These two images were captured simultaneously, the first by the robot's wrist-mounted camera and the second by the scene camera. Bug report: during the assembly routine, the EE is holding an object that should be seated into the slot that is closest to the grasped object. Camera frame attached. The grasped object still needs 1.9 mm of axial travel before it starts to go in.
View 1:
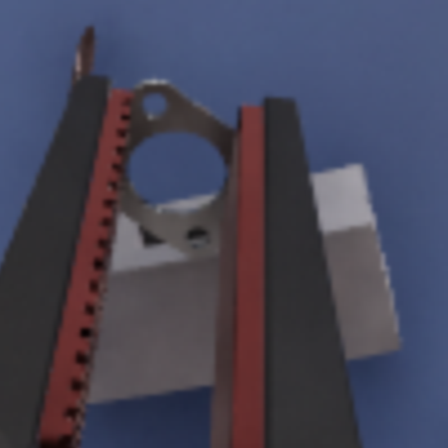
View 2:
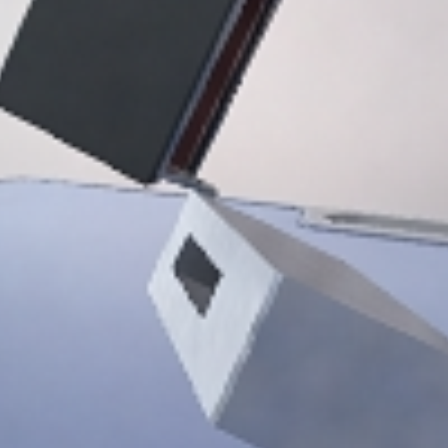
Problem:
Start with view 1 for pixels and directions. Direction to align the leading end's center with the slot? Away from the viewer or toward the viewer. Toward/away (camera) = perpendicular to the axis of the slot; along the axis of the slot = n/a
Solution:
away
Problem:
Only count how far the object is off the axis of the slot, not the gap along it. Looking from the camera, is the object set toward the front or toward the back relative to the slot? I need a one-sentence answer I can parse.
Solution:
It is set toward the front.
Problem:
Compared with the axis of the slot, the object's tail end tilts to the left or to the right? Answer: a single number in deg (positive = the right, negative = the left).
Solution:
-1
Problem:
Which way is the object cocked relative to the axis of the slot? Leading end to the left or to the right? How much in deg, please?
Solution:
right, 1°
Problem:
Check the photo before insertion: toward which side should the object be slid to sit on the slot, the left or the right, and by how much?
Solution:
The right, 3.4 mm
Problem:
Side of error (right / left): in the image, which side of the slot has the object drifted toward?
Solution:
Left
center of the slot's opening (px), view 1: (219, 223)
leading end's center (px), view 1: (204, 255)
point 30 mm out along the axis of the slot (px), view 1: (172, 56)
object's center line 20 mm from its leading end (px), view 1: (167, 143)
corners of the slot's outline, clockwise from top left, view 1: (137, 227), (302, 196), (304, 217), (135, 249)
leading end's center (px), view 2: (217, 193)
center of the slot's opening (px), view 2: (194, 271)
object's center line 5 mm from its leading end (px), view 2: (182, 177)
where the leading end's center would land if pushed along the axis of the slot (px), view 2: (231, 199)
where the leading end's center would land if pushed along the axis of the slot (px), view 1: (207, 265)
